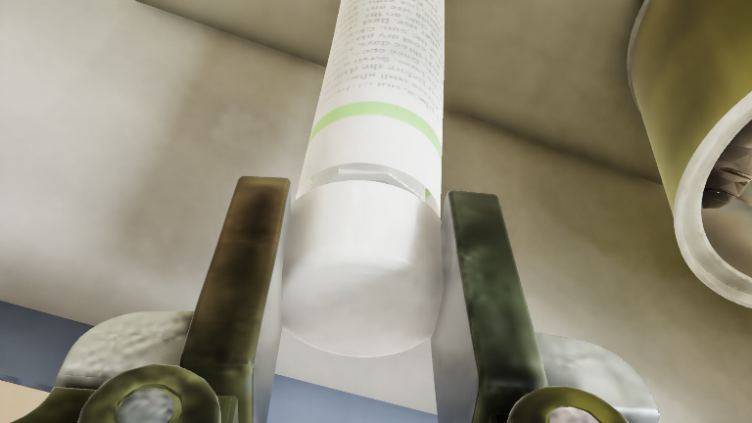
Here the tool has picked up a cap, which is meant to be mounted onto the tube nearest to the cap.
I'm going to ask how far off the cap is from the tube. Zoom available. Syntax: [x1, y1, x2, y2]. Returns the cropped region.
[210, 100, 510, 400]
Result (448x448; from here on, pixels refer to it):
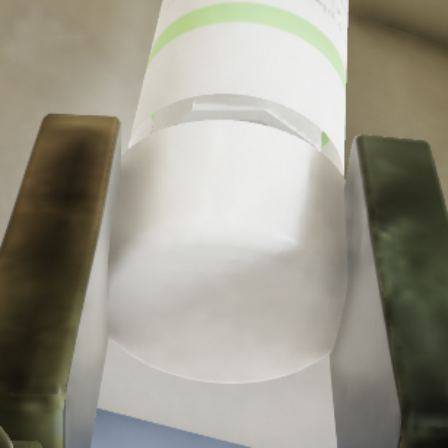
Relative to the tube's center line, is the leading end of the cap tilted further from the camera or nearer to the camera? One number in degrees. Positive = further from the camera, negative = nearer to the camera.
0.2
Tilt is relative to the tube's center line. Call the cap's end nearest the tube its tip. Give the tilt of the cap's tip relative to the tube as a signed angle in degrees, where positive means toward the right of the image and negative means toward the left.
-1.6°
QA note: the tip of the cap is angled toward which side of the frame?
Left
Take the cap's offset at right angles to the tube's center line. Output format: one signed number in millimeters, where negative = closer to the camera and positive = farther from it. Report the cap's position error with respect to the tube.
-4
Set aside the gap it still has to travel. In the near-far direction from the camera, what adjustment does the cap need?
Move it farther from the camera.
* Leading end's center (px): (229,206)
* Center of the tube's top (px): (234,173)
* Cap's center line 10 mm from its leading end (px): (223,283)
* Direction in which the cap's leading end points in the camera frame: [0.04, -0.70, 0.71]
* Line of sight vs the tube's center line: 45.0 degrees
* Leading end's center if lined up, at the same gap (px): (227,235)
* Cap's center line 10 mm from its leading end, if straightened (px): (220,283)
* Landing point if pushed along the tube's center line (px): (236,143)
